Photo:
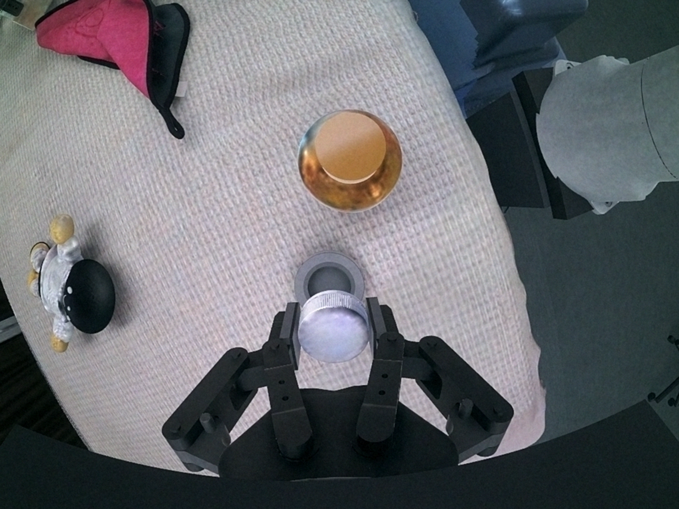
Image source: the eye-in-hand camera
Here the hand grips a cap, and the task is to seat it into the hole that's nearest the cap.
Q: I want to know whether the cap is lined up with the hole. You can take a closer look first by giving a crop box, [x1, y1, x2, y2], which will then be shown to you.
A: [250, 200, 450, 400]
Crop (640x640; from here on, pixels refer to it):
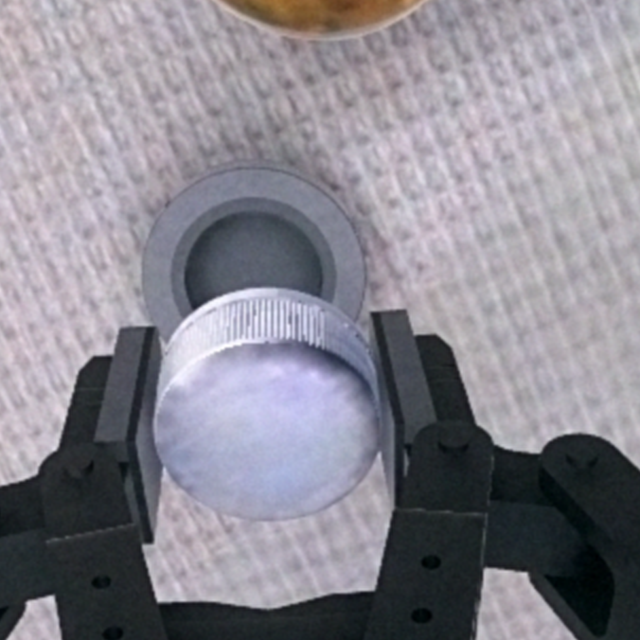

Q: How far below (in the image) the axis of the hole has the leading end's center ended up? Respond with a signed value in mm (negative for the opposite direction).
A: -12.6

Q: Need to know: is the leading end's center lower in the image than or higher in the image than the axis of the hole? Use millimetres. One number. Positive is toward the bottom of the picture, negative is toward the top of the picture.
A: -12.6

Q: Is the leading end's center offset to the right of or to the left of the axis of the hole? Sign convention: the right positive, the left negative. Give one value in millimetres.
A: 6.2

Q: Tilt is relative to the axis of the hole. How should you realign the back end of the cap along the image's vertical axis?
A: Tilt it up

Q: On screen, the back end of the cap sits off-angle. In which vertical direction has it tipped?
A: Down
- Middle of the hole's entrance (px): (253, 279)
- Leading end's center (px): (268, 381)
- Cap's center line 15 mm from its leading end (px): (267, 429)
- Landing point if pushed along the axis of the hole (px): (273, 238)
